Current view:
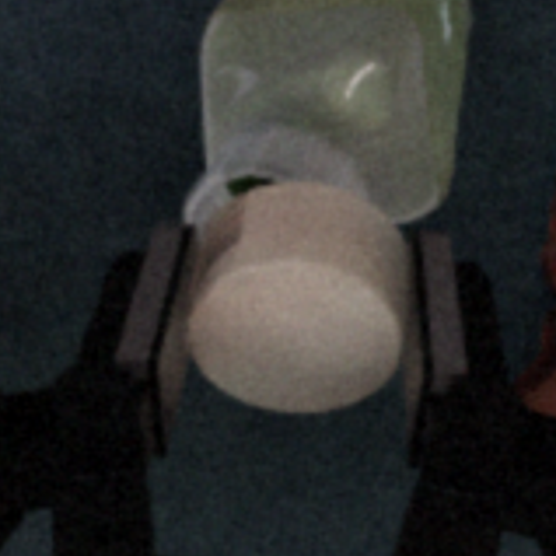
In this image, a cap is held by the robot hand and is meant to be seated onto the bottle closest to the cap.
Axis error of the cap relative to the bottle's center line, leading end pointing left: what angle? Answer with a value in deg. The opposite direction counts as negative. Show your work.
Leading end at [302, 265]
20 mm back along its center line: [293, 345]
If it were straight, that would be at [271, 337]
The difference has a component of 23.8 px right
At about 5.97 px/mm, that's 23.8 / 5.97 = 4.0 mm
Its tail end leans asin(4.0 / 20) = 12° that way, so its leading end points left
Answer: 12

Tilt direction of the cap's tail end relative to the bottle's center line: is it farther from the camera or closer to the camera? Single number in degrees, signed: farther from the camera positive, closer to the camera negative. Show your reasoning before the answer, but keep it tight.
Leading end at [302, 265]
20 mm back along its center line: [293, 345]
If it were straight, that would be at [271, 337]
The difference has a component of 0.2 px farther from the camera
At about 4.24 px/mm, that's 0.2 / 4.24 = 0.0 mm
Its tail end leans asin(0.0 / 20) = 0° that way
Answer: 0
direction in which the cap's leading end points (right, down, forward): [0.17, -0.51, 0.84]
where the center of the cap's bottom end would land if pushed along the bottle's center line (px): [307, 253]
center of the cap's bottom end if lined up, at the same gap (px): [260, 256]
